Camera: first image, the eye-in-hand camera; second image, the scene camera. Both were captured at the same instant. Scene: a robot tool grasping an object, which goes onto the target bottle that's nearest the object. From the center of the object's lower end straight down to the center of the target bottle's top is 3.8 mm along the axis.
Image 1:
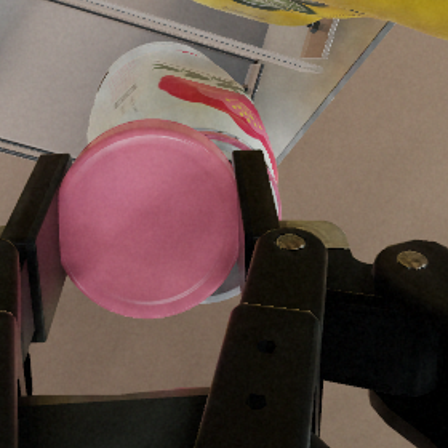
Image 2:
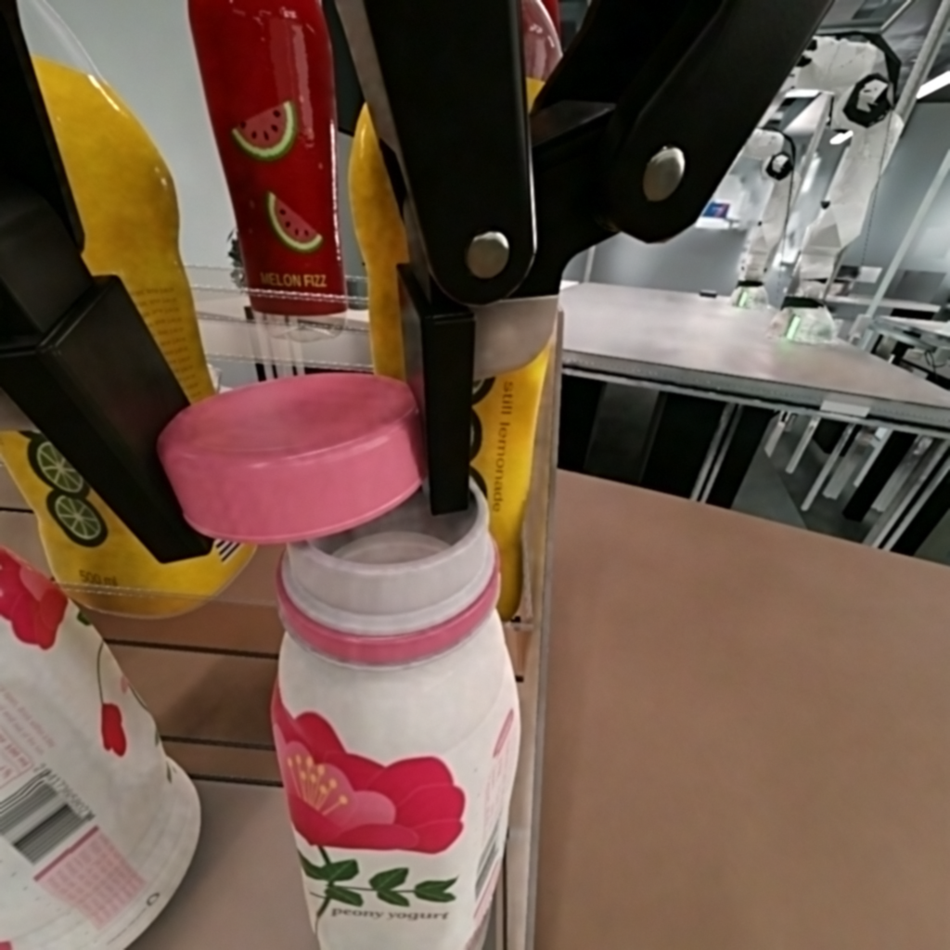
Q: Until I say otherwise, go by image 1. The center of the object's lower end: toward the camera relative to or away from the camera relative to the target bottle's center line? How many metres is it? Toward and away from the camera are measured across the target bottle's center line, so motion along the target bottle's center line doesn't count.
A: Toward, 0.0091 m
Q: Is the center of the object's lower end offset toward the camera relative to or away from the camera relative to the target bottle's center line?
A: Toward
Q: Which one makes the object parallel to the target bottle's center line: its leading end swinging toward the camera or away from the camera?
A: Toward
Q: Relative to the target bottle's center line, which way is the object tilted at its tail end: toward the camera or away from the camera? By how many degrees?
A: Toward, 2.6°
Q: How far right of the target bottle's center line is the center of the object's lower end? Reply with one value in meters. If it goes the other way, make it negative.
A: -0.0106
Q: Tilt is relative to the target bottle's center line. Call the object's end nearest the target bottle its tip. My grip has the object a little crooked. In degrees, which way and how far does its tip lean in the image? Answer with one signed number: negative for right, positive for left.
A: -4.9°
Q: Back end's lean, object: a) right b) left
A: b
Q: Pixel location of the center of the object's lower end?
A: [151, 209]
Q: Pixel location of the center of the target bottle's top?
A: [205, 230]
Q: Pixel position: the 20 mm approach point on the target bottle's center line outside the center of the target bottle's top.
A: [216, 261]
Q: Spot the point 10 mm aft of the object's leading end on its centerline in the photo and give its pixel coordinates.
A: [149, 222]
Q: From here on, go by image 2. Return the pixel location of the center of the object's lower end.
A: [315, 470]
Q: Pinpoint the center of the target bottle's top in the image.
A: [390, 503]
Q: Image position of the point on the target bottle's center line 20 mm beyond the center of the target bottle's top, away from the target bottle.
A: [385, 393]
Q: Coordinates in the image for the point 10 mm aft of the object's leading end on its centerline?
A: [301, 417]
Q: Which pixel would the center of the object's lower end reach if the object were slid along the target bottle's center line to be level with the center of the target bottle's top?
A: [318, 489]
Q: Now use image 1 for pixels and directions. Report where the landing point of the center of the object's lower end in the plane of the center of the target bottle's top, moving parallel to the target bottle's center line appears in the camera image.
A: [151, 204]
